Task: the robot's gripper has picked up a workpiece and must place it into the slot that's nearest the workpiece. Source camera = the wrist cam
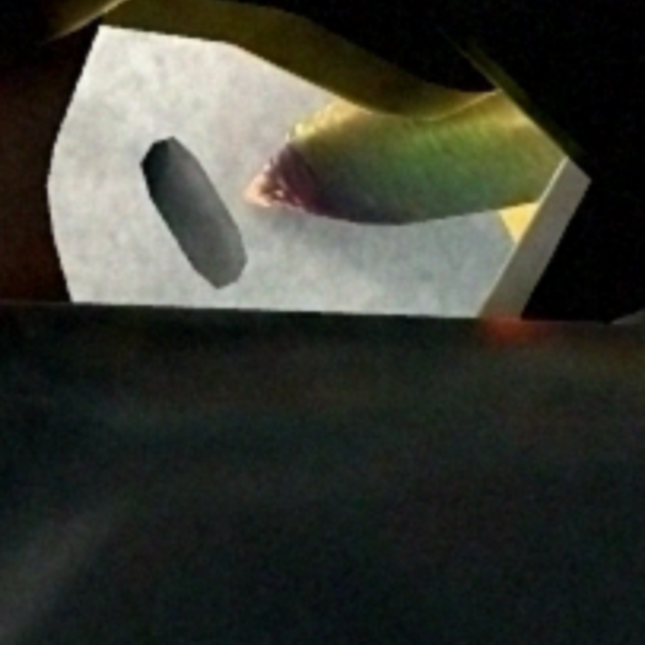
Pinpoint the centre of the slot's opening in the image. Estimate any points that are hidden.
(195, 213)
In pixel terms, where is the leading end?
(244, 198)
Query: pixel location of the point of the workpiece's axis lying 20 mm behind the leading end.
(353, 170)
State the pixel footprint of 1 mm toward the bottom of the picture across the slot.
9.5
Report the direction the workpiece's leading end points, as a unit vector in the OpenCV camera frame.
[-0.58, 0.14, 0.80]
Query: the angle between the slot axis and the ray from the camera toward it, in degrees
34
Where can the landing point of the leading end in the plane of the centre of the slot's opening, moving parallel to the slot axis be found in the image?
(220, 197)
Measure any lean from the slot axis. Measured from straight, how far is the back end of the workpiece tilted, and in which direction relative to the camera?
4°, toward the camera
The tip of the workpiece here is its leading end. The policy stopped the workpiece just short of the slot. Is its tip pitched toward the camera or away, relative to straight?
Its tip is pitched away from the camera.
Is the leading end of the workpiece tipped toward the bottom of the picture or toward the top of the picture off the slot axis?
Down
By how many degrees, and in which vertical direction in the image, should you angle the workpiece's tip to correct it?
8° up
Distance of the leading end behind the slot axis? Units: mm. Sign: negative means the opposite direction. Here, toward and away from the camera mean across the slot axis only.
3
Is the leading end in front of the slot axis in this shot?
No
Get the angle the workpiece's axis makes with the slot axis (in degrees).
9
